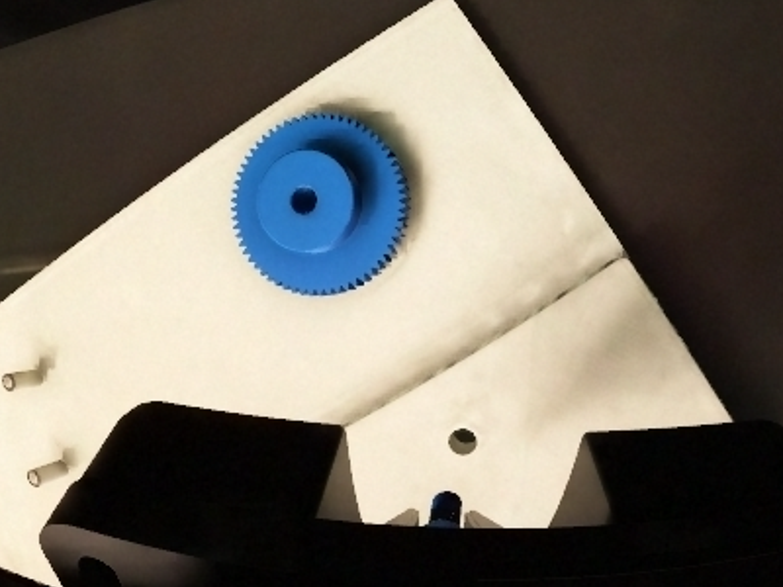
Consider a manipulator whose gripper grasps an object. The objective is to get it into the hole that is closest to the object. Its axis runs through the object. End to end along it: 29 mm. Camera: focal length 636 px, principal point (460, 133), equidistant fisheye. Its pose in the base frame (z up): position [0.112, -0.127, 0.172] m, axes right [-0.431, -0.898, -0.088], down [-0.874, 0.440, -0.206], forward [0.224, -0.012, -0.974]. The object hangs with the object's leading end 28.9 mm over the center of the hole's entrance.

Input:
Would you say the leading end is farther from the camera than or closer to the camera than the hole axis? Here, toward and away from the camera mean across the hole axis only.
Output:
farther

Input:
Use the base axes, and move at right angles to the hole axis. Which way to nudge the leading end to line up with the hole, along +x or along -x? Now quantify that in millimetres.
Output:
+x, 8.3 mm

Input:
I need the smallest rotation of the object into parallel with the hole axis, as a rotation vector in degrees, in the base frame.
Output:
[1, 8, 0]

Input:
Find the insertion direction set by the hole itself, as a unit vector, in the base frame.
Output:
[0.00, 0.00, -1.00]

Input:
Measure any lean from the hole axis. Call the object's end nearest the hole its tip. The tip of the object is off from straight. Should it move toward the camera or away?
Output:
away

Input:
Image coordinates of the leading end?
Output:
(447, 502)

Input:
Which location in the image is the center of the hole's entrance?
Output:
(462, 441)

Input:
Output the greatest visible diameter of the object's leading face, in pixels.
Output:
30 px

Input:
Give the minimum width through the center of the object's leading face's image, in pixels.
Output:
25 px

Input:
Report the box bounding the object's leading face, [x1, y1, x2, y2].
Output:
[432, 490, 462, 514]

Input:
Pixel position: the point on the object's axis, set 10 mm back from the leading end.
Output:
(444, 520)

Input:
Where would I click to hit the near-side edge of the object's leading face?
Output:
(451, 490)

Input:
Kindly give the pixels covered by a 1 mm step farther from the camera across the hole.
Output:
2.9

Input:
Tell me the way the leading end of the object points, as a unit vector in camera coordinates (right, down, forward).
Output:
[0.04, 0.08, 1.00]

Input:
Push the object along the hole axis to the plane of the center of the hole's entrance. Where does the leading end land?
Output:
(457, 471)
